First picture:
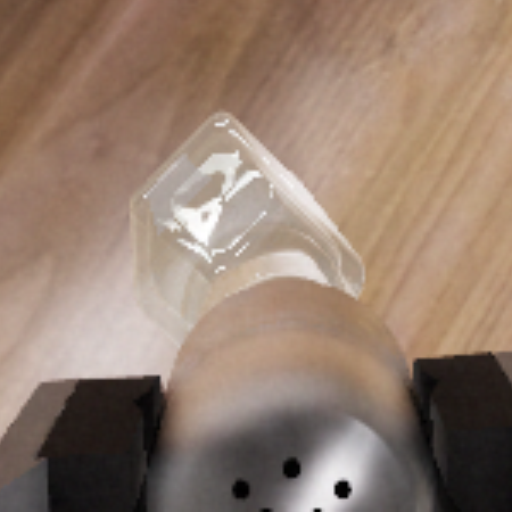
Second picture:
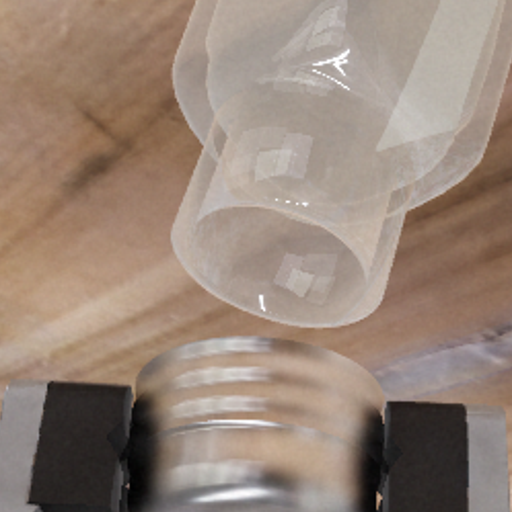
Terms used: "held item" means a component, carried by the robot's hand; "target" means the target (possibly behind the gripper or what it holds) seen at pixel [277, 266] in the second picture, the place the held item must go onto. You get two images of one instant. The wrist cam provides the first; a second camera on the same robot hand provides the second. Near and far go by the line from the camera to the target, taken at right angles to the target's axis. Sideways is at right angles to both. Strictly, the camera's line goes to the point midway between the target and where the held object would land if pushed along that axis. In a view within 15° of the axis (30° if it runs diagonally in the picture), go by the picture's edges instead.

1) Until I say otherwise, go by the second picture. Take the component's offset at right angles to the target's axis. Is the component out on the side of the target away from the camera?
Yes

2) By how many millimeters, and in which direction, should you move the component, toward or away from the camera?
3.3 mm toward the camera

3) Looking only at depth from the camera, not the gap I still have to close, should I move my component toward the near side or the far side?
Toward the near side.

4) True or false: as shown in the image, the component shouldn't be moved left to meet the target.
False

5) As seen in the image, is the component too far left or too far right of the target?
Too far right

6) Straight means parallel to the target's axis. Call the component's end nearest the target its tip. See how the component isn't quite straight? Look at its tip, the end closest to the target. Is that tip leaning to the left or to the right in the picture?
Left
